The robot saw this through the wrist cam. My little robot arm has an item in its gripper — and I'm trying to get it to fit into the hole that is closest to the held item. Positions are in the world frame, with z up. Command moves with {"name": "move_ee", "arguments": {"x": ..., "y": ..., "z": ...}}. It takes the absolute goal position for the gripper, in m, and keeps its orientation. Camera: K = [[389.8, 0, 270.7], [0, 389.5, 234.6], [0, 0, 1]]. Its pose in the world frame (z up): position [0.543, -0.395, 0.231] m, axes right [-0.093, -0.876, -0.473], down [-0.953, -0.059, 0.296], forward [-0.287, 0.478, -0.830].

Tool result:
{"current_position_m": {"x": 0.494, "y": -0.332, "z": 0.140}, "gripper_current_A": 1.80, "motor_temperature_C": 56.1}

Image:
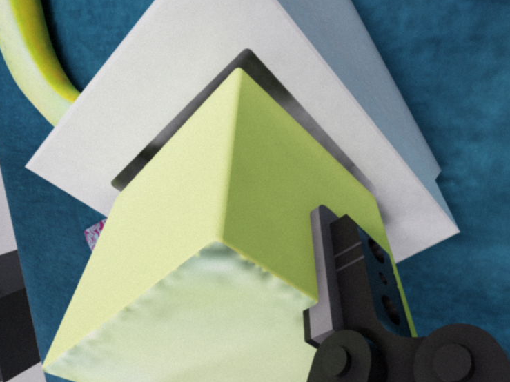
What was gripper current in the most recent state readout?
1.80 A
